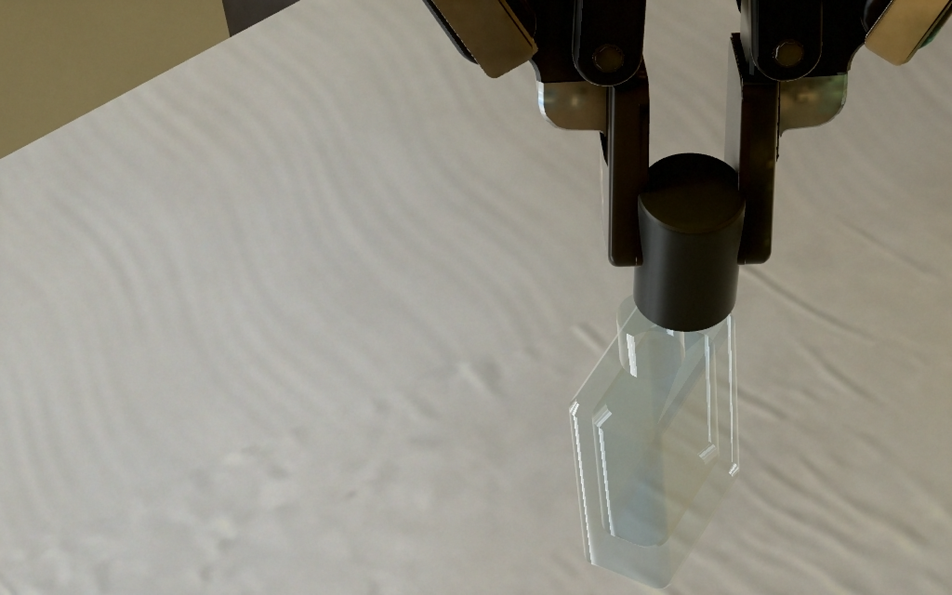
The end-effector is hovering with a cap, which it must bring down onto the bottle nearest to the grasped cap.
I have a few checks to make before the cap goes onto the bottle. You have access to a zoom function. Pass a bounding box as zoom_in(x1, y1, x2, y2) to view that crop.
zoom_in(560, 140, 830, 410)
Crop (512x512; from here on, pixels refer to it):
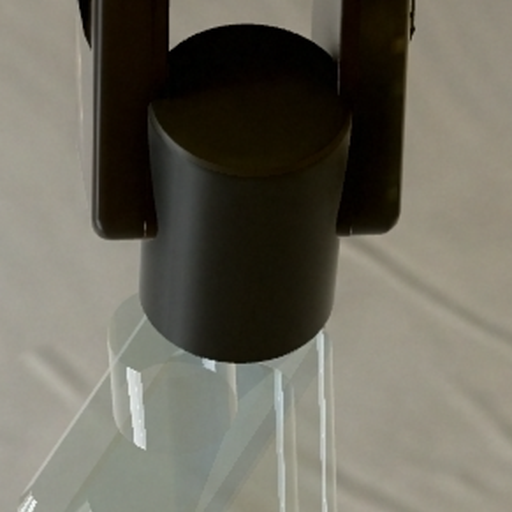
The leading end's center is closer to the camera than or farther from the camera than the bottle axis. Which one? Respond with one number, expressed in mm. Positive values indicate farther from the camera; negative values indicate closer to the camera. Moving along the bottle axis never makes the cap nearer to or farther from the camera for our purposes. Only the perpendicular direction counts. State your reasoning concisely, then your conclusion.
Leading end at (236, 287), bottle at (170, 330)
Gap along the axis ≈ 6.7 mm
Pushed straight on, it lands at (238, 334)
Its miss has a component of 7.9 px closer to the camera
Scale that way ≈ 7.49 px/mm
Offset = 7.9 / 7.49 = 1.1 mm
Answer: -1.1
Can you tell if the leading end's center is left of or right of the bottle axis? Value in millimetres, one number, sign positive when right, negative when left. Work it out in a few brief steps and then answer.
Leading end at (236, 287), bottle at (170, 330)
Gap along the axis ≈ 6.7 mm
Pushed straight on, it lands at (238, 334)
Its miss has a component of 68.3 px right
Scale that way ≈ 10.15 px/mm
Offset = 68.3 / 10.15 = 6.7 mm
Answer: 6.7
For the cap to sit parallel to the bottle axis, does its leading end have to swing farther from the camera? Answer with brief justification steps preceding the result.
If it were straight, the cap would be seen about 43° from end-on
It's seen about 41° from end-on
Its back end leans 43 - 41 = 2° closer to the camera, so its leading end points farther from the camera
Answer: No
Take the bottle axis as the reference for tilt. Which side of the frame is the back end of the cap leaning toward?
Right
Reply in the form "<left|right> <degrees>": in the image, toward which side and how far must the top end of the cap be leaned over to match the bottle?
left 5
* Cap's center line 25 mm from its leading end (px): (249, 112)
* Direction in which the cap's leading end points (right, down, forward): [0.02, 0.65, 0.76]
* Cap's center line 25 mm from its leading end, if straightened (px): (227, 105)
